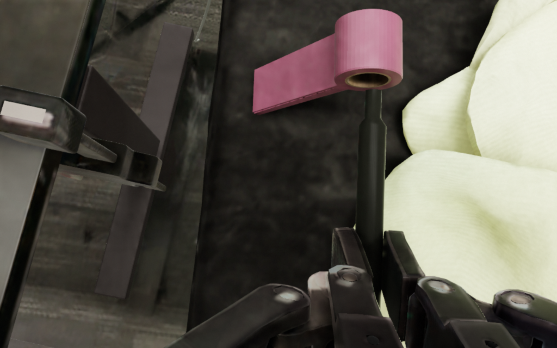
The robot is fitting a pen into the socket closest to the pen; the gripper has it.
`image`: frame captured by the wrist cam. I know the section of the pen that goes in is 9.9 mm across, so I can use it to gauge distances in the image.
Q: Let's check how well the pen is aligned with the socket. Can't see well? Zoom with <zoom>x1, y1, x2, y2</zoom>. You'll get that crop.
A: <zoom>310, 50, 430, 170</zoom>
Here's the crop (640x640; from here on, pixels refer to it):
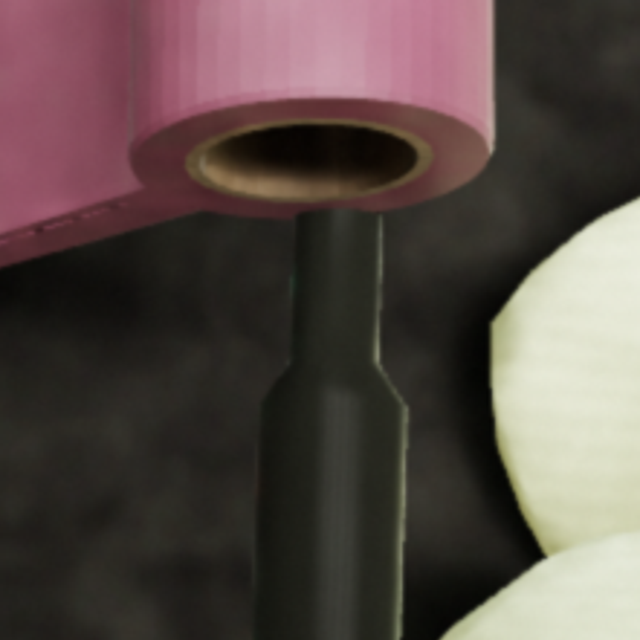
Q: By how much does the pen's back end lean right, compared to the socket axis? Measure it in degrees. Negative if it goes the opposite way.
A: -1
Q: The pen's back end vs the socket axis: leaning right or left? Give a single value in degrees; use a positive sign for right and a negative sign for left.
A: -1
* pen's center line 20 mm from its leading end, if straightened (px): [336, 503]
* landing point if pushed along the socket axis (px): [337, 152]
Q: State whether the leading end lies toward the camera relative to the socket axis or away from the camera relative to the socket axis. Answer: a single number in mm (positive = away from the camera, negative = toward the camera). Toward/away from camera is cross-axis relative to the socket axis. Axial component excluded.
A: -1.7
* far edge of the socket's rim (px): [308, 197]
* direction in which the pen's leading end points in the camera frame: [0.03, -1.00, 0.00]
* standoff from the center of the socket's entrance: 4.6 mm
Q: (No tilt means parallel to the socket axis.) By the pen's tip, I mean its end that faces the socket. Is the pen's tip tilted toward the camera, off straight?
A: Yes.
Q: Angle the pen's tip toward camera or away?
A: away
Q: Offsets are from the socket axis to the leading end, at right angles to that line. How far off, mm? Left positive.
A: -2.0 mm
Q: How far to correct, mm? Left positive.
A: 2.0 mm
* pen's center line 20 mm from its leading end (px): [328, 509]
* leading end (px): [337, 216]
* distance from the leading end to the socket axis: 2.6 mm
